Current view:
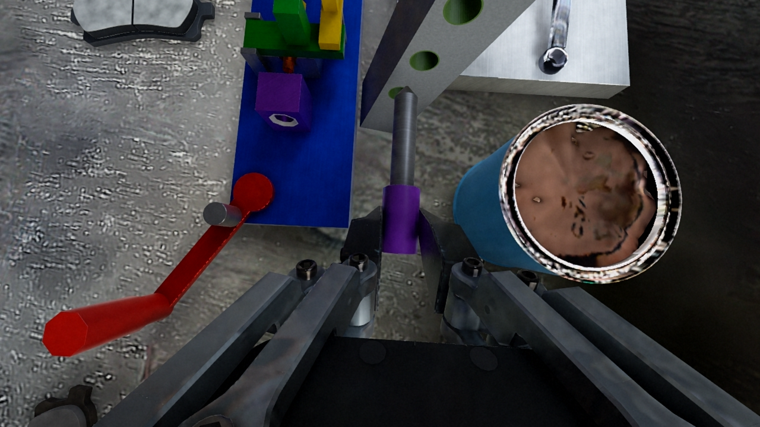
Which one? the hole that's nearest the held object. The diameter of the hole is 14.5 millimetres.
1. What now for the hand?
Move the held object 9 mm right and 4 mm to the far side. Then slide it straight in.
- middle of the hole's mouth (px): (424,61)
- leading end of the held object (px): (406,86)
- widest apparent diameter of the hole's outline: 28 px
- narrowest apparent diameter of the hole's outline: 19 px
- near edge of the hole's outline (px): (425,51)
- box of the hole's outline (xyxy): [410, 51, 438, 70]
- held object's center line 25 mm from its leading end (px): (404,133)
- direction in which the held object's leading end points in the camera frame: [0.06, -0.99, 0.09]
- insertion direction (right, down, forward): [0.05, -0.99, 0.11]
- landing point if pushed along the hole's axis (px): (408,56)
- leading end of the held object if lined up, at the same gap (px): (423,91)
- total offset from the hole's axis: 10 mm
